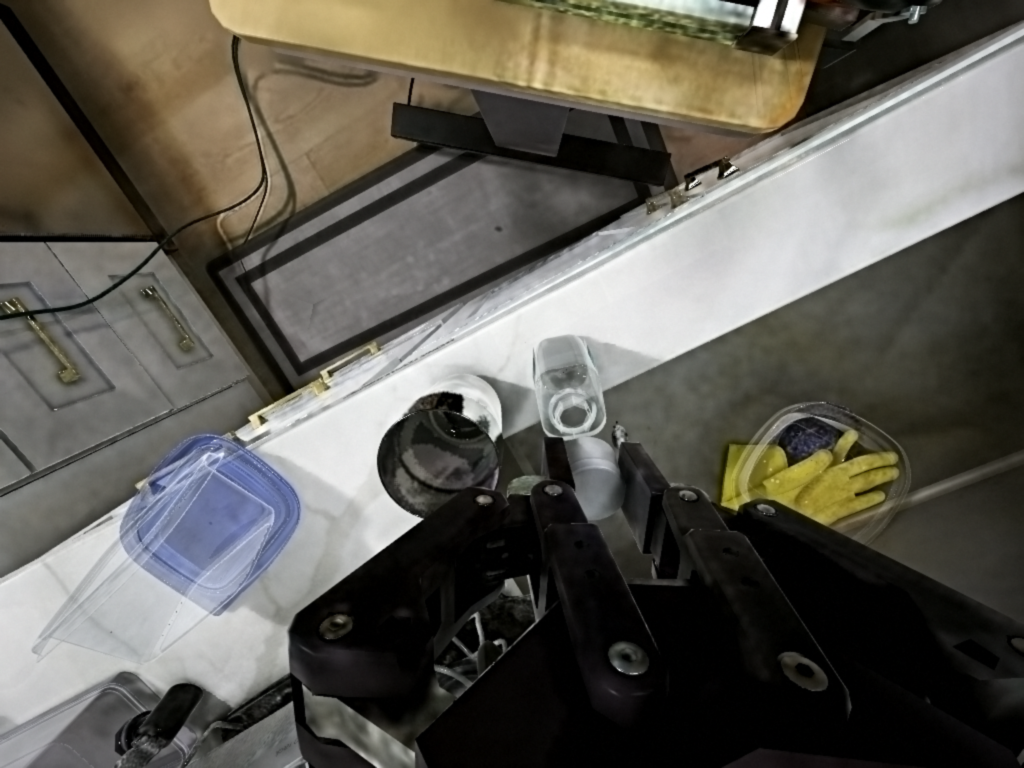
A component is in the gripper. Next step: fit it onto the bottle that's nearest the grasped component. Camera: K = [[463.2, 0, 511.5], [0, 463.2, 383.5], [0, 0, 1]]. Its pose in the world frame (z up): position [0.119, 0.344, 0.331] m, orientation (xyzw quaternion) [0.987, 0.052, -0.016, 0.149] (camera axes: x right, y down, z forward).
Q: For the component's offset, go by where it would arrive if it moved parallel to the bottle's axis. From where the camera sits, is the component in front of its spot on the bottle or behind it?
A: in front
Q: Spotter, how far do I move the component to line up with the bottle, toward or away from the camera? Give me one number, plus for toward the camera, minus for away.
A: -3.0 mm
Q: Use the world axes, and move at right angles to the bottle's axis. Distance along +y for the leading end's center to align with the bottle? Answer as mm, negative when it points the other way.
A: -3.0
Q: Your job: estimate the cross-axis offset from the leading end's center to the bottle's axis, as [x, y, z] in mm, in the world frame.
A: [0.5, -3.0, 0.0]
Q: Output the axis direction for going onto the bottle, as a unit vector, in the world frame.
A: [0.00, 0.00, -1.00]
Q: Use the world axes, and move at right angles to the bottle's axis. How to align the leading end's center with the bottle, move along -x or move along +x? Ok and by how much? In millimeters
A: 0.5 mm +x
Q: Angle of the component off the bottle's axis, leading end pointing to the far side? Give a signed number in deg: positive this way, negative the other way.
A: -9.6
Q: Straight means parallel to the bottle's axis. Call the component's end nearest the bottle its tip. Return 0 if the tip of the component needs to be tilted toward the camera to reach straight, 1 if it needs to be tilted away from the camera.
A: 1
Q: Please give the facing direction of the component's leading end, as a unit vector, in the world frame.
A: [-0.06, 0.16, -0.99]
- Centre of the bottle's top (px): (574, 420)
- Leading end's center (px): (584, 462)
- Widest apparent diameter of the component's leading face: 62 px
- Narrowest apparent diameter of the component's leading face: 50 px
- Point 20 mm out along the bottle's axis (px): (578, 437)
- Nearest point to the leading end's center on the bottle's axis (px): (585, 469)
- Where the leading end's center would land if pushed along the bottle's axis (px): (574, 414)
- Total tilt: 9.6°
